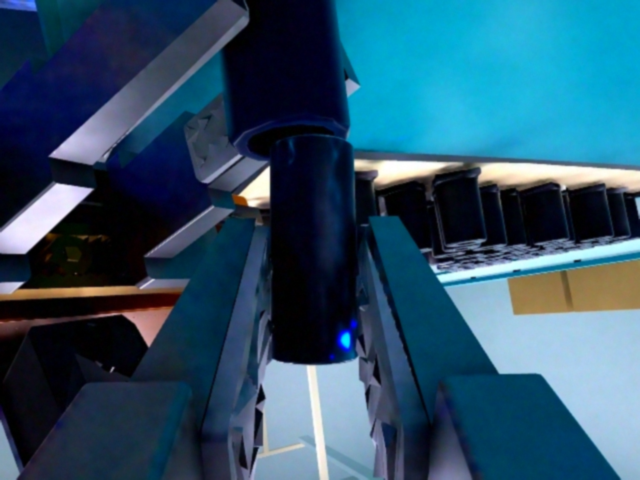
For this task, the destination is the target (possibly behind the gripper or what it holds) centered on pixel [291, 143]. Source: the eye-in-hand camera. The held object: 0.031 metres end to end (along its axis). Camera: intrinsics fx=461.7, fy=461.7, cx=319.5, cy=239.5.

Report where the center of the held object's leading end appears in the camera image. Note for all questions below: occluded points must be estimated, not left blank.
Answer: (311, 147)
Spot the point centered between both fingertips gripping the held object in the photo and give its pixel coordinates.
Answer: (313, 266)
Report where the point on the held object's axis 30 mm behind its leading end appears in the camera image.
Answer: (314, 351)
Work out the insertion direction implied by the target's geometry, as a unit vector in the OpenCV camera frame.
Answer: [-0.12, -0.98, 0.15]
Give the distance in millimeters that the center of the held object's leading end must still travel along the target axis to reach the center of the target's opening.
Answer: 2.2 mm
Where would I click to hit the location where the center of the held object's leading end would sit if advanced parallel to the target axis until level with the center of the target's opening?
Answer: (310, 133)
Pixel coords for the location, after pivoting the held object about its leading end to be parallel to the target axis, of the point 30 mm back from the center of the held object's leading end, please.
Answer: (337, 350)
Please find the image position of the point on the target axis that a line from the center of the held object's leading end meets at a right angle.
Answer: (292, 156)
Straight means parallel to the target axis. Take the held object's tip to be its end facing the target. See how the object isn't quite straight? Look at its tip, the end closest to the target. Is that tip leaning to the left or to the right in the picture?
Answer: Right
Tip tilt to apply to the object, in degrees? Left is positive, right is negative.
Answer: +6°
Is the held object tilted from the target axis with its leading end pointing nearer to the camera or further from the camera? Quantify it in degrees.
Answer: nearer, 2 deg
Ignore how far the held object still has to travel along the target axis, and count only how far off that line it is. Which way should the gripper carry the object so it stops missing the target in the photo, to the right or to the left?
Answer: It should carry it to the left.
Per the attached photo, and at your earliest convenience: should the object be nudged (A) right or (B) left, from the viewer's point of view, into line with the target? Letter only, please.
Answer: B
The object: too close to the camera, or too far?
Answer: Too close
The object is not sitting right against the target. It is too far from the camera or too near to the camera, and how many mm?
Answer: Too near to the camera, by 3.1 mm.
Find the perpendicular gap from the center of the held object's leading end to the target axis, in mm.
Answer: 4.4 mm
